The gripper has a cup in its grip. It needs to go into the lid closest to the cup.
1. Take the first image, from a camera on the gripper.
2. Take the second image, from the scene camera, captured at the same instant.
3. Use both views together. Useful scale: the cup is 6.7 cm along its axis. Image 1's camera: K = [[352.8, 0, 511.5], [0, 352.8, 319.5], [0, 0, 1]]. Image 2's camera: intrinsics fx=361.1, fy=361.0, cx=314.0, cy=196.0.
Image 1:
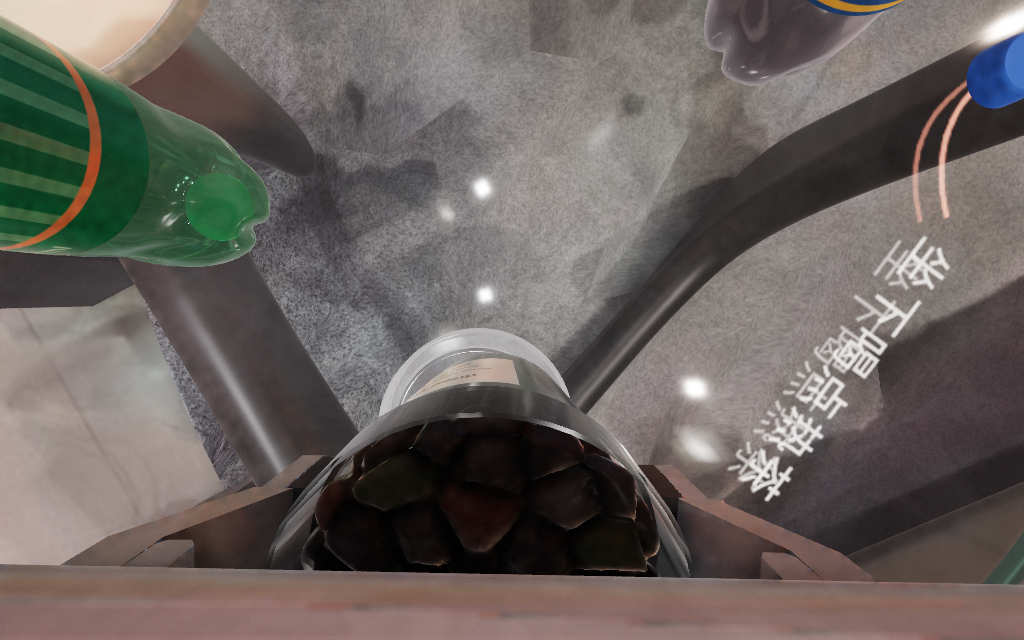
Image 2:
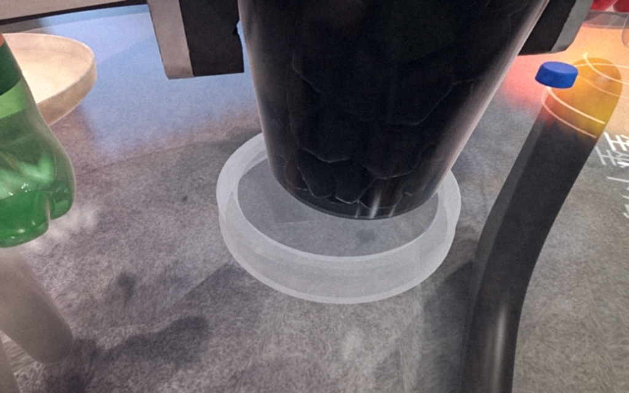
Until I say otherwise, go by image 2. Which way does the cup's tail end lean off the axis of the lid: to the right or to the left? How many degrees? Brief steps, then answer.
Leading end at (354, 157)
30 mm back along its center line: (370, 58)
If it were straight, that would be at (365, 54)
The difference has a component of 5.6 px to the right
At about 4.23 px/mm, that's 5.6 / 4.23 = 1.3 mm
Its tail end leans asin(1.3 / 30) = 2° that way, so its leading end points to the left
=> 2 deg right

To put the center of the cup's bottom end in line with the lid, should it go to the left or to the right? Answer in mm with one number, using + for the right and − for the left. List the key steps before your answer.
Leading end at (354, 157), lid at (337, 175)
Gap along the axis ≈ 2.9 mm
Pushed straight in, it lands at (353, 165)
Its miss has a component of 15.2 px to the right
Scale that way ≈ 3.41 px/mm
Offset = 15.2 / 3.41 = 4.5 mm
=> -4.5

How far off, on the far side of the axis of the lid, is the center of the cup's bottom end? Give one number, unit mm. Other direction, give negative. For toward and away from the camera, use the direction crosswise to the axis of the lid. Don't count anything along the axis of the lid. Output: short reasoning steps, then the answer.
Image 2: leading end at (354, 157), lid at (337, 175)
Image 1: leading end at (494, 425), lid at (476, 431)
Let g be the gap along the axis, d the offset away from image 2's camera, and s the offset to the right in image 2
s ≈ 4.5 mm
In image 2 it looks 5.7 mm out along the axis: 0.79 g + 0.61 d - 0.02 s = 5.7
In image 1 it looks -3.4 mm out along the axis: 0.38 g - 0.92 d + 0.15 s = -3.4
Solving: g = 3.0 mm, d = 5.7 mm
=> 5.7

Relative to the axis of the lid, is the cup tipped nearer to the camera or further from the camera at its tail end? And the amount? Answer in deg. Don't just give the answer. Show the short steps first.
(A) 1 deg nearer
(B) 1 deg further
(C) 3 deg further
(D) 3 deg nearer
If it were straight, the cup would be seen about 55° from end-on
It's seen about 52° from end-on
Its tail end leans 55 - 52 = 3° nearer to the camera, so its leading end points further from the camera
=> D

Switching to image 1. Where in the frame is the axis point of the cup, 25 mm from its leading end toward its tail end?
(491, 465)

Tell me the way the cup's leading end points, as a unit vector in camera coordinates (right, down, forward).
[-0.02, -0.14, 0.99]

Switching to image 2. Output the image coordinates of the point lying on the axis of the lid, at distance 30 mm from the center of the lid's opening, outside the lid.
(344, 74)

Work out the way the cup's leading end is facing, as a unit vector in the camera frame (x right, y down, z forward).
[-0.05, 0.70, 0.71]

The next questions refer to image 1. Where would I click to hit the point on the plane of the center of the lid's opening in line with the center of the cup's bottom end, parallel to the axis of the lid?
(494, 422)

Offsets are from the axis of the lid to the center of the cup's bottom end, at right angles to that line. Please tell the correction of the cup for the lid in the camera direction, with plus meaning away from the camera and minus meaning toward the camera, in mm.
+4.6 mm
